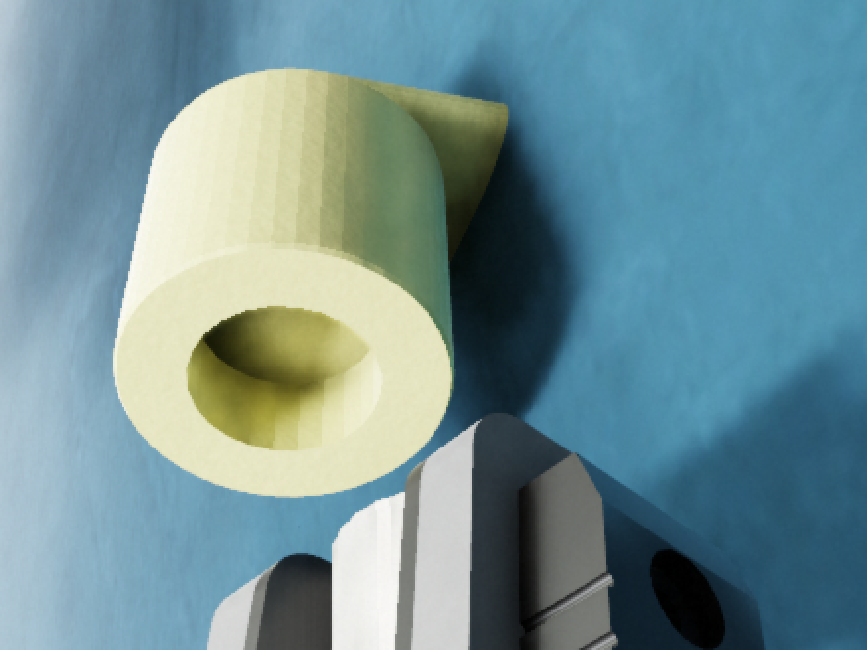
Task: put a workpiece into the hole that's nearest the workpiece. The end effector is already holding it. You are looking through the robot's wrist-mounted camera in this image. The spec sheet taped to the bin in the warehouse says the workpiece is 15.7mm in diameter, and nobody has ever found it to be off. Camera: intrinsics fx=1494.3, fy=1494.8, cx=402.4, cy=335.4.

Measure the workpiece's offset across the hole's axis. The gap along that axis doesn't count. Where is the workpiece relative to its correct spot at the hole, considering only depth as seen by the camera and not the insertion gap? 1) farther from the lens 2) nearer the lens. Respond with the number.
2
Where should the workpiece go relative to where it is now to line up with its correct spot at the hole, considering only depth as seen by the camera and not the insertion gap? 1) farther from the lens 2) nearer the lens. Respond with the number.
1
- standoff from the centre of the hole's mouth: 33.3 mm
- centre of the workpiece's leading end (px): (438, 549)
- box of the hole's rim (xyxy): [186, 306, 381, 450]
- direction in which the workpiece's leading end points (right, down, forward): [-0.03, -0.73, 0.68]
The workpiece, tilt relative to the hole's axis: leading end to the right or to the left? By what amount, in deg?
1° left
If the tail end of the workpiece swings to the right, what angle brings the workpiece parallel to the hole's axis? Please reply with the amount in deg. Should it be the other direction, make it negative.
-1
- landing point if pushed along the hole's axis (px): (428, 270)
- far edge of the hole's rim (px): (285, 451)
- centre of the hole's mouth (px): (284, 381)
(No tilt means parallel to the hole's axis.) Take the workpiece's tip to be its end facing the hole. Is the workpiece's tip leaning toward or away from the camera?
It's leaning toward the camera.
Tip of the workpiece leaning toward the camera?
Yes
